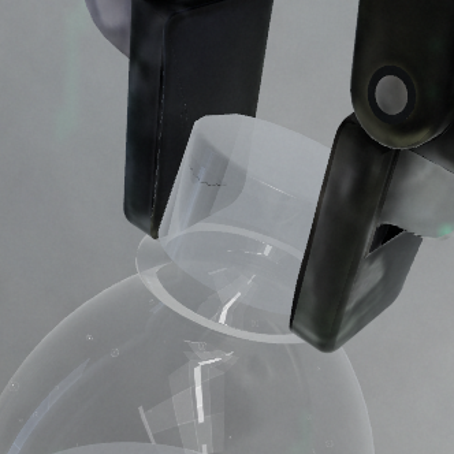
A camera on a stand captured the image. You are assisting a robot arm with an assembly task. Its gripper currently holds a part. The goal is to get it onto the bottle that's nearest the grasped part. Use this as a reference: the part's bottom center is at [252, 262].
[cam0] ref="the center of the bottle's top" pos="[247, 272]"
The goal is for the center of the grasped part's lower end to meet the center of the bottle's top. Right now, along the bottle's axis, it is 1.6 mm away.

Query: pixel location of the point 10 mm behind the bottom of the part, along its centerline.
[275, 205]
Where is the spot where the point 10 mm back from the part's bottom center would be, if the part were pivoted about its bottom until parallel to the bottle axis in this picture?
[269, 204]
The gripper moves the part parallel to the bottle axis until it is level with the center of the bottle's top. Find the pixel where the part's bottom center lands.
[250, 271]
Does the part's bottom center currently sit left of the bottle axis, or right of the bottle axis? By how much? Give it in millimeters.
0.4 mm right
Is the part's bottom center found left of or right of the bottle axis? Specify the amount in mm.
0.4 mm right
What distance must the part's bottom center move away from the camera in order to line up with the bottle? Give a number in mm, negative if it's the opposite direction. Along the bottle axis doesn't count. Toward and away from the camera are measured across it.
-0.6
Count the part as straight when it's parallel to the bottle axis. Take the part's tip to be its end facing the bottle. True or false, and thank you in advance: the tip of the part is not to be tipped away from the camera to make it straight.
False
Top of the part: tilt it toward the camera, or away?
Toward
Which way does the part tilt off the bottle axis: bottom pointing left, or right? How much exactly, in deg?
4.7° left
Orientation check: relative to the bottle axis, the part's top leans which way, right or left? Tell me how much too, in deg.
4.7° right
